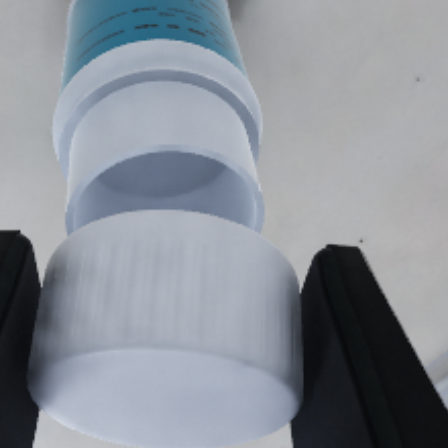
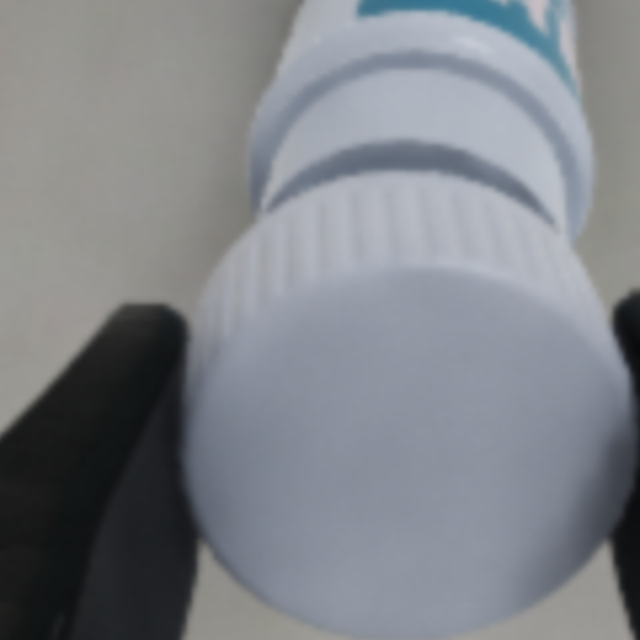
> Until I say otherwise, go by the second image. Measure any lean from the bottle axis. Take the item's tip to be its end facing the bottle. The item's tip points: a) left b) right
a
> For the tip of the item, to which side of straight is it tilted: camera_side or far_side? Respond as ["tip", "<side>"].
["tip", "far_side"]
